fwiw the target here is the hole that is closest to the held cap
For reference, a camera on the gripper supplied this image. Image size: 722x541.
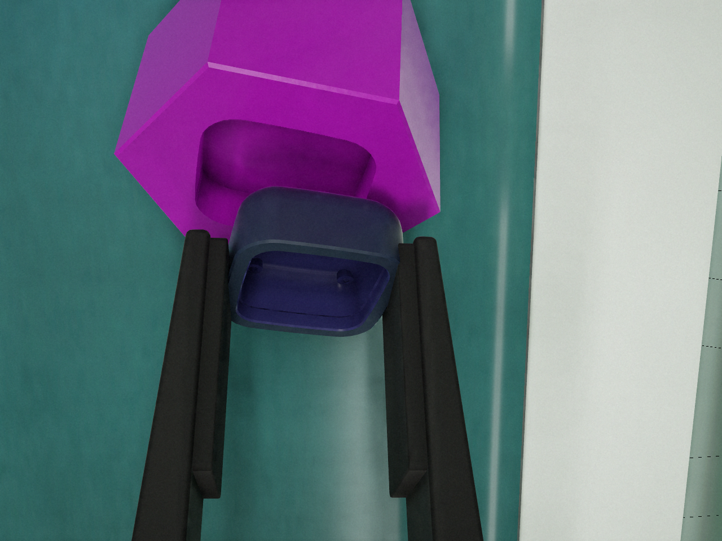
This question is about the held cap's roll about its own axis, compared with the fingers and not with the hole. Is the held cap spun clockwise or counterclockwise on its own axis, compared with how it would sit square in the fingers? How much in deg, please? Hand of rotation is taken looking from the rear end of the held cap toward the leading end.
Clockwise, 9.5°
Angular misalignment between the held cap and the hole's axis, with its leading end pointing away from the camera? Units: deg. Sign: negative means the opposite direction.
1.1
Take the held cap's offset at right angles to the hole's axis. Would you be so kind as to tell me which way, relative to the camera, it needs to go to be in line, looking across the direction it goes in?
Toward the camera
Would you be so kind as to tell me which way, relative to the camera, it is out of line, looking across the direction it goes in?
Away from the camera
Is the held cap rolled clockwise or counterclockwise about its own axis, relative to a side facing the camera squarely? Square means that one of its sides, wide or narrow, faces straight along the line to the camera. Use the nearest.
Clockwise
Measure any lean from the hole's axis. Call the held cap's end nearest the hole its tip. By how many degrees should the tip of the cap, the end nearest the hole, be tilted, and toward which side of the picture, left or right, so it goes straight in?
4.6° to the right
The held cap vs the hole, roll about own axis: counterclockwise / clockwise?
Clockwise
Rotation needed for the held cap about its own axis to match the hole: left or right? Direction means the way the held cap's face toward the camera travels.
Left
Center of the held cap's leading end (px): (310, 228)
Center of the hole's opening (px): (282, 186)
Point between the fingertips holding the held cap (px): (310, 268)
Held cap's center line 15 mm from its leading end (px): (310, 293)
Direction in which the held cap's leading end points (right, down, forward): [-0.03, -0.84, 0.54]
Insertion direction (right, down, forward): [0.05, -0.84, 0.54]
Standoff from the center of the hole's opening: 3 mm
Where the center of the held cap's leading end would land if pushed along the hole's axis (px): (312, 216)
